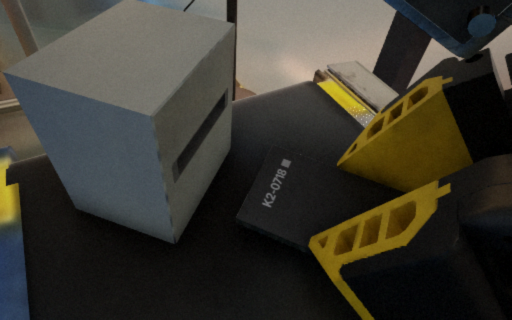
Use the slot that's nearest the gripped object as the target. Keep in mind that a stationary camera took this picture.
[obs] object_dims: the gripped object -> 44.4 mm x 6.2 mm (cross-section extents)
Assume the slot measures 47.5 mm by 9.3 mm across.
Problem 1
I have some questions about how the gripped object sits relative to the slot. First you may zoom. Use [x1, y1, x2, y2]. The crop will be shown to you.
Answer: [80, 20, 380, 320]
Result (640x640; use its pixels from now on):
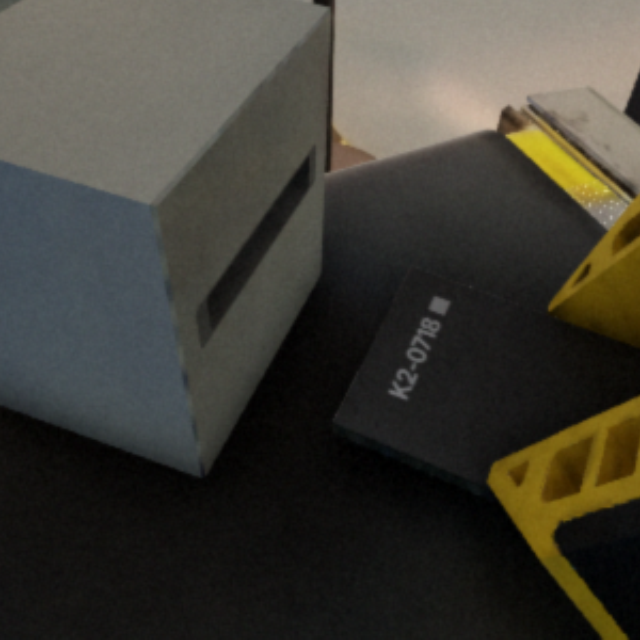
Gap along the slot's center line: 25 mm
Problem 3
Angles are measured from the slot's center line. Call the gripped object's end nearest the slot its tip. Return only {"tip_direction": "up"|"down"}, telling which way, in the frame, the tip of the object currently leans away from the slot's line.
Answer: {"tip_direction": "up"}
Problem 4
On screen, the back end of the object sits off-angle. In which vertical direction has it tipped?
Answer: Down
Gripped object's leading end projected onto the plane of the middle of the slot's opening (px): (275, 313)
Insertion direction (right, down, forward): [-0.94, -0.29, 0.16]
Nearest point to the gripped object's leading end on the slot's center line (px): (379, 269)
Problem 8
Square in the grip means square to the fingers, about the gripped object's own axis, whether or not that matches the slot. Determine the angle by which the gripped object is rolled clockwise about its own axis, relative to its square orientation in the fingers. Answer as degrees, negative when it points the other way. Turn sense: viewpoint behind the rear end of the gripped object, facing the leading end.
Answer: -13.2
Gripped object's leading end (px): (373, 344)
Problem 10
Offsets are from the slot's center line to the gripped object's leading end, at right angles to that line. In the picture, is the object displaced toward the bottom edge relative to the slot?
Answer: Yes
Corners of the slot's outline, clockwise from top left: (309, 154), (308, 188), (211, 333), (206, 298)
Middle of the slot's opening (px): (264, 235)
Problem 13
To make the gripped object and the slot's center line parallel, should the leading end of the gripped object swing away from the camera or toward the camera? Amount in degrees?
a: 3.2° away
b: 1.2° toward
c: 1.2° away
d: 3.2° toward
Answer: d
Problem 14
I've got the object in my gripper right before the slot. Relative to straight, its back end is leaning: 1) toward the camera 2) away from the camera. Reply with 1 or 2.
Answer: 1
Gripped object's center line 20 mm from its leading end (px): (455, 376)
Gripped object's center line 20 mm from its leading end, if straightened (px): (457, 370)
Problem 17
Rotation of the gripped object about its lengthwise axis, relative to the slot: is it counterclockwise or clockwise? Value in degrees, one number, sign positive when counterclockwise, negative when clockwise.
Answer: +12.8
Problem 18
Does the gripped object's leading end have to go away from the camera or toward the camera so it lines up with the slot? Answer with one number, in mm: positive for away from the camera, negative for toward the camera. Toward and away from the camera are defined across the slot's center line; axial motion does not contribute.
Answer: -23
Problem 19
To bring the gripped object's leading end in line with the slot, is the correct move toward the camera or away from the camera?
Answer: Toward
